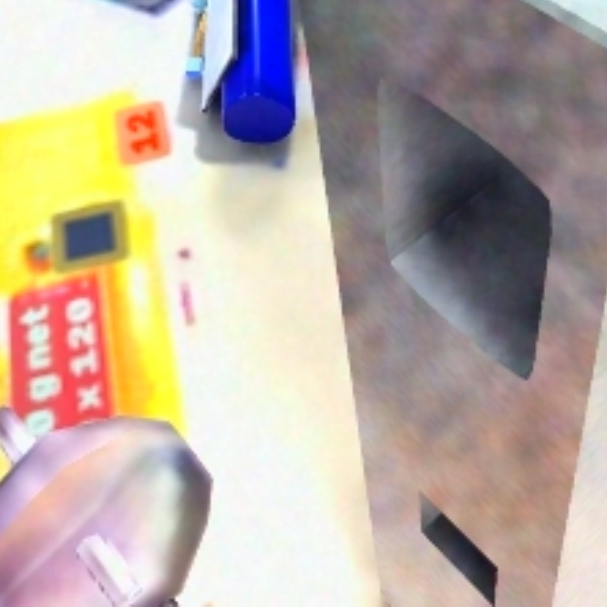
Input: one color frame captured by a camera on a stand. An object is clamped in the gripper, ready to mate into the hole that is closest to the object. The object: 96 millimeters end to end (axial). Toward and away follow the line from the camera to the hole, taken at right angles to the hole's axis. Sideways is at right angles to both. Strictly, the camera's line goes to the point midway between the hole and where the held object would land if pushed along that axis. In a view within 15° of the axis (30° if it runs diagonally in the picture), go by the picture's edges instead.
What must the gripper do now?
Swing the object's tail end 4° up in the image and 6° toward the camera, pivoting on its leading end. Move the object 6 mm toward the camera. Then guide it straight in.
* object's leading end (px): (191, 450)
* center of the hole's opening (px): (456, 236)
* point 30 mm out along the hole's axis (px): (207, 435)
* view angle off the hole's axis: 64°
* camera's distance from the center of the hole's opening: 10.4 cm
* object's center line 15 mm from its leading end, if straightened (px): (50, 563)
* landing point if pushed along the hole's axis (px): (436, 254)
